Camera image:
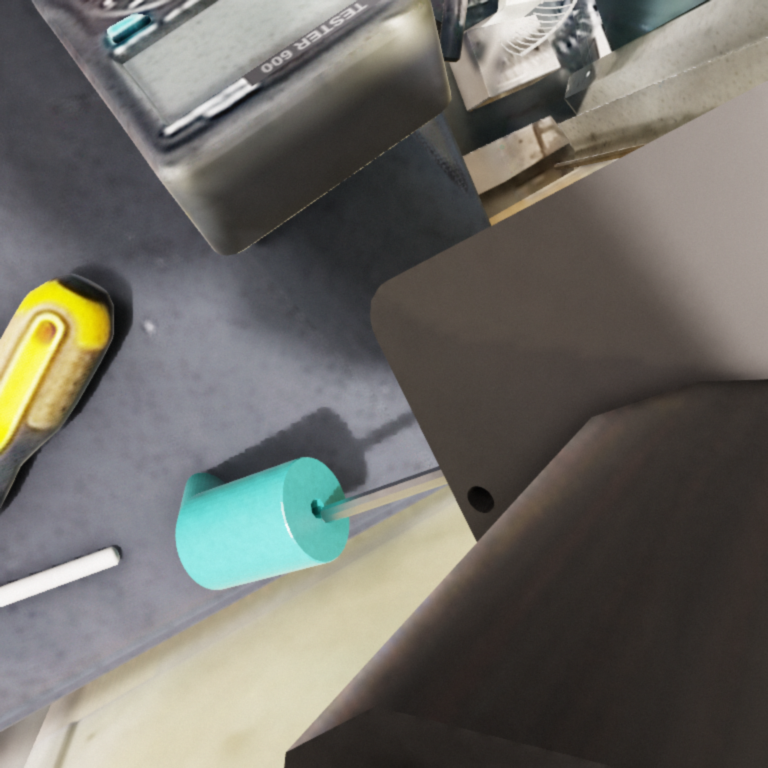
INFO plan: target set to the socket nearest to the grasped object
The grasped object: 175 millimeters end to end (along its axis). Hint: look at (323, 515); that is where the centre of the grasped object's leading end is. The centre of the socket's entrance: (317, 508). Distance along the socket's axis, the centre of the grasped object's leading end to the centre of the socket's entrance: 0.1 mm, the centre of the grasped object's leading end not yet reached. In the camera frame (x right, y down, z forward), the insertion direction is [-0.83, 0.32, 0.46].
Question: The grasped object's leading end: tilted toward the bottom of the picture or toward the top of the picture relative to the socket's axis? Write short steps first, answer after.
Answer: Leading end at (323, 515)
30 mm back along its center line: (410, 485)
If it were straight, that would be at (409, 490)
The difference has a component of 4.5 px toward the top of the picture
At about 3.69 px/mm, that's 4.5 / 3.69 = 1.2 mm
Its rear end leans asin(1.2 / 30) = 2° that way, so its leading end points toward the bottom of the picture
Answer: down

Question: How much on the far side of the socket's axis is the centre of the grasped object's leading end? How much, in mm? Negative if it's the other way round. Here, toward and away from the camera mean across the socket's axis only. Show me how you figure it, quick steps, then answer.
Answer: Leading end at (323, 515), socket at (317, 508)
Gap along the axis ≈ 0.1 mm
Pushed straight in, it lands at (323, 515)
Its miss has a component of 3.5 px to the far side
Scale that way ≈ 2.02 px/mm
Offset = 3.5 / 2.02 = 1.7 mm
Answer: 1.7

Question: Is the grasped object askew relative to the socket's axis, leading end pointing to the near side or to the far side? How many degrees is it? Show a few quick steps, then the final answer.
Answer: If it were straight, the grasped object would be seen about 54° from end-on
It's seen about 57° from end-on
Its rear end leans 57 - 54 = 3° to the far side, so its leading end points to the near side
Answer: near side, 3°

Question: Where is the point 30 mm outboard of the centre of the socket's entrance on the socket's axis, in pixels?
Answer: (404, 482)
